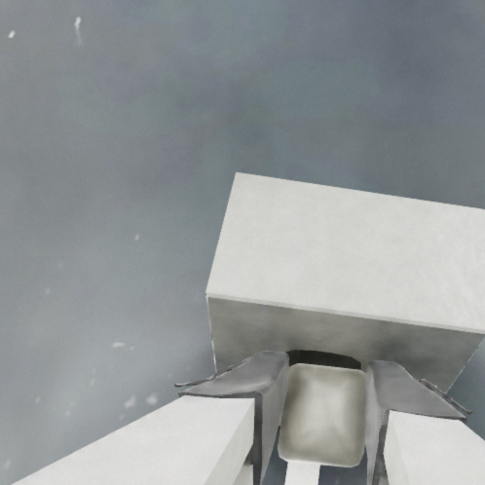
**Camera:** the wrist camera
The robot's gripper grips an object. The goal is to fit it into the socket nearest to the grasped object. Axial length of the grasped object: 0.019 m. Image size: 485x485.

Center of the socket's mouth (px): [320, 363]
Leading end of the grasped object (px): [328, 369]
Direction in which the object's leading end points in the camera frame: [0.06, -0.84, 0.54]
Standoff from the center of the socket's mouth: 1.4 mm
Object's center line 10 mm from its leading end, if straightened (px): [323, 415]
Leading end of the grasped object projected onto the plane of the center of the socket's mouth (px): [329, 363]
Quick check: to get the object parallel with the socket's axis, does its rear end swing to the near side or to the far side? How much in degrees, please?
Near side, 3°
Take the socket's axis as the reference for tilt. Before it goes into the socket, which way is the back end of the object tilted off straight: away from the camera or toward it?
The back end is tilted 3° away from the camera.
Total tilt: 3°
